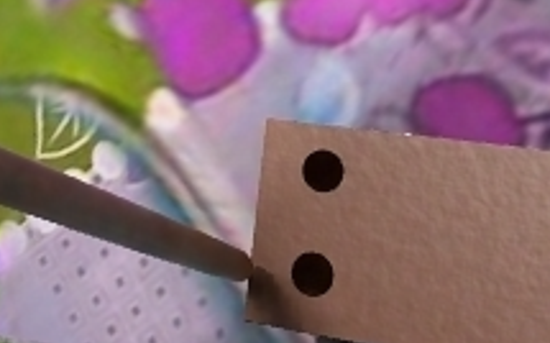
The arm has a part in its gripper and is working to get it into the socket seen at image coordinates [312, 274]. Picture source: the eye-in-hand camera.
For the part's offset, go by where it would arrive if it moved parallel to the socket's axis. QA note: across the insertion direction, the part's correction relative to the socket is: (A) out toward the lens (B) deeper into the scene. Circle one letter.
A
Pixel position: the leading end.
[243, 268]
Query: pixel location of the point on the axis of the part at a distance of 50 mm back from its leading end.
[120, 222]
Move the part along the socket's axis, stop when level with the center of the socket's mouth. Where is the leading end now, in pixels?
[252, 270]
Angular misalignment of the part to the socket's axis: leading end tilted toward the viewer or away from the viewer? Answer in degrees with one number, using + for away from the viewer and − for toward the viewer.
+4
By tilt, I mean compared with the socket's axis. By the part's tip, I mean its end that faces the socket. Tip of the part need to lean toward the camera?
Yes
